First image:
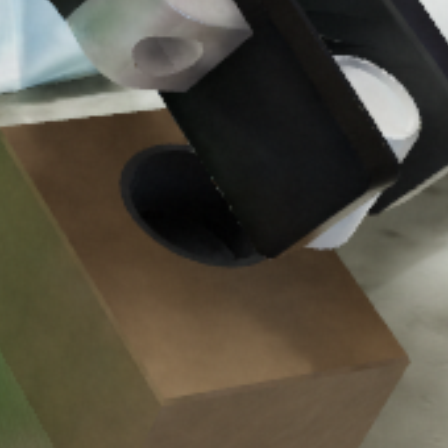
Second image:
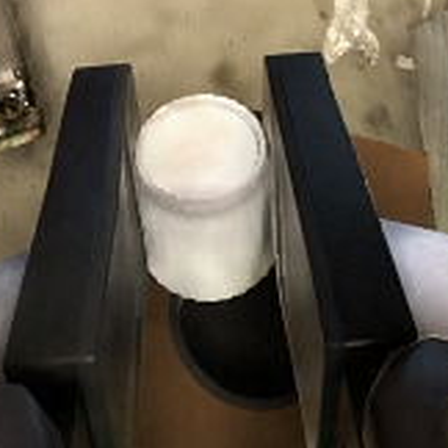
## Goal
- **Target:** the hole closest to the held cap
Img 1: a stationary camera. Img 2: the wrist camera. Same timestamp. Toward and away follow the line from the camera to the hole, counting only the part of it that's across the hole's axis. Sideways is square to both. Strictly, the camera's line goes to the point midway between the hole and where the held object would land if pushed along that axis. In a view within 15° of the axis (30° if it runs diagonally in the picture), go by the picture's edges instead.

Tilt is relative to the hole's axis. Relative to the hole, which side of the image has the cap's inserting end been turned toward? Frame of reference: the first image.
Left

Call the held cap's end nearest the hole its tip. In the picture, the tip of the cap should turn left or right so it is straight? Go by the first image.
right

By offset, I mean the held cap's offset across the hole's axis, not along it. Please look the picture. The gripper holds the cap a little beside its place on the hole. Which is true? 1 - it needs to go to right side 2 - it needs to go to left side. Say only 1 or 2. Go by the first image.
2

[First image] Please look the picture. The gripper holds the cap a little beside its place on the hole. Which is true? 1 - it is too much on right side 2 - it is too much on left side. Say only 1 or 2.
1

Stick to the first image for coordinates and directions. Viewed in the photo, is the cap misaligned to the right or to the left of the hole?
Right
